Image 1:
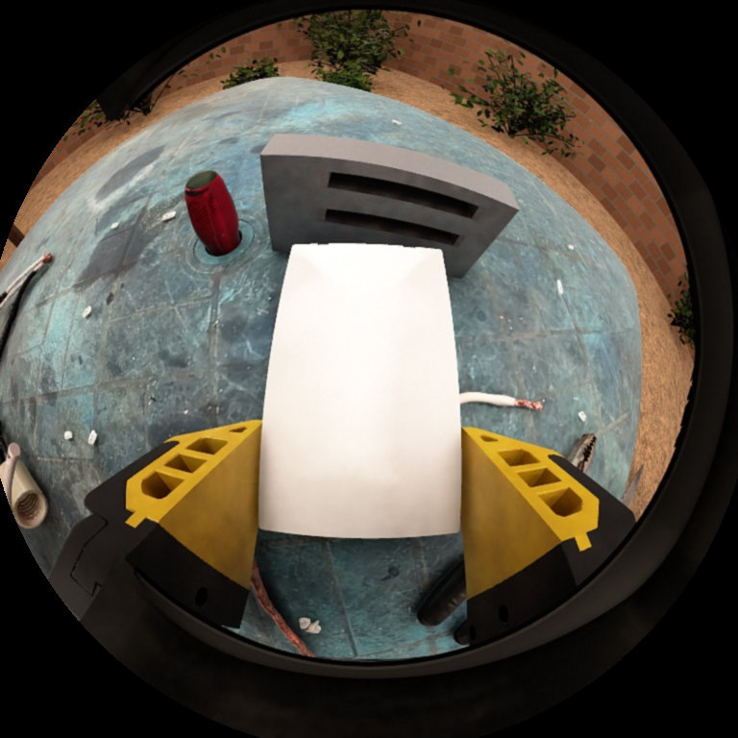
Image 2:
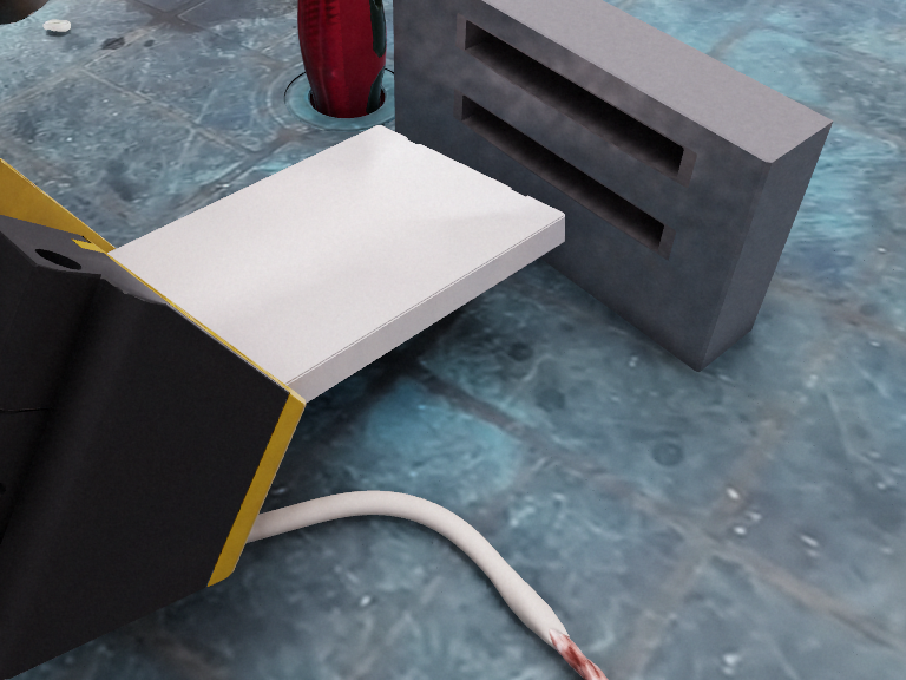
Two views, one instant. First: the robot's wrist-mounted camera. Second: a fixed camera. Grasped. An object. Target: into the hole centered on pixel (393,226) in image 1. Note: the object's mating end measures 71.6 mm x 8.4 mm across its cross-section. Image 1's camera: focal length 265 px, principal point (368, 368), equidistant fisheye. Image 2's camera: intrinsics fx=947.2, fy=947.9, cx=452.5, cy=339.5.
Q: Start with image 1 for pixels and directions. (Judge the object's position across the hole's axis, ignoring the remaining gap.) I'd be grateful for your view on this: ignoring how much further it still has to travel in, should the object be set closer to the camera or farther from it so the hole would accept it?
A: farther
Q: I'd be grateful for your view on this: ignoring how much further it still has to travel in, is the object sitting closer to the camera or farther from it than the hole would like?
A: closer
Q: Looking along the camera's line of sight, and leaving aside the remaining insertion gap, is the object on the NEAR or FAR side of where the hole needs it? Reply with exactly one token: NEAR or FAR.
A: NEAR
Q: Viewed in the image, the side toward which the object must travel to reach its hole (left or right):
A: Right
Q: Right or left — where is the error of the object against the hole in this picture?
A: Left
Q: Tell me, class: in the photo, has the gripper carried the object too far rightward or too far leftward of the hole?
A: It has carried it too far leftward.
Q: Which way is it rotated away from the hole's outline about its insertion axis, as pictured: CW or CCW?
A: CCW
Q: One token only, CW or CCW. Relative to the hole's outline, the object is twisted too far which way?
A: CCW
